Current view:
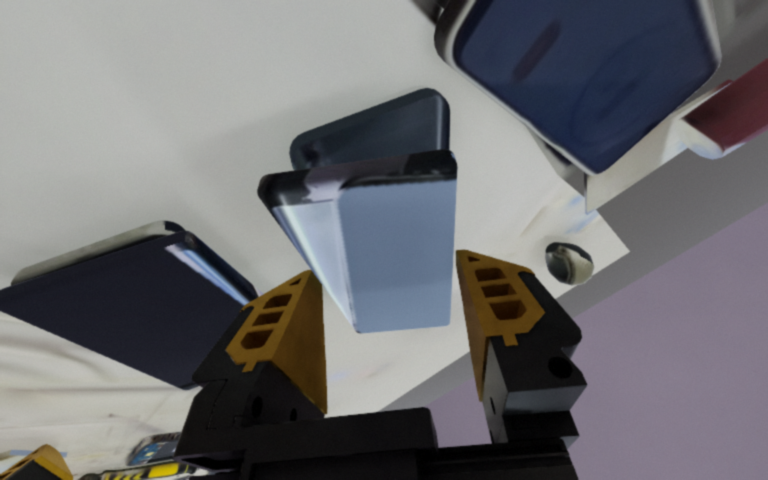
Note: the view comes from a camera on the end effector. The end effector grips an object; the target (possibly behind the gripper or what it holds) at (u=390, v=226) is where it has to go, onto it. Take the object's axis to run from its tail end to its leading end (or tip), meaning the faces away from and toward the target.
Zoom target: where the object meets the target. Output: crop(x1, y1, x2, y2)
crop(90, 0, 530, 440)
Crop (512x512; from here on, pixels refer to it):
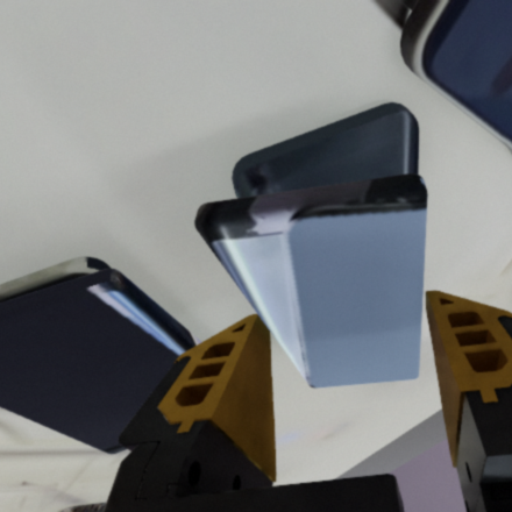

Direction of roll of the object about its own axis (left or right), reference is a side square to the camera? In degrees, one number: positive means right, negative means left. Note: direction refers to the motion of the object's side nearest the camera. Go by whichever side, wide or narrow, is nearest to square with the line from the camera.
-7

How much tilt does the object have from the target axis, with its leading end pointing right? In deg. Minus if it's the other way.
15

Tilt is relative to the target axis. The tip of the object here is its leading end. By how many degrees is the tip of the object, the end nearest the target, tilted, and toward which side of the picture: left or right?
15° to the right
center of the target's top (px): (349, 263)
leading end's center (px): (339, 308)
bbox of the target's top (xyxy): [221, 106, 421, 352]
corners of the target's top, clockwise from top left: (221, 169), (421, 106), (416, 312), (308, 352)
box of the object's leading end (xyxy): [212, 176, 422, 373]
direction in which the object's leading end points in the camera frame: [-0.05, -0.78, 0.62]
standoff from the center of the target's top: 23 mm
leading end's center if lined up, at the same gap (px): (365, 299)
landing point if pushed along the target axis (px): (325, 271)
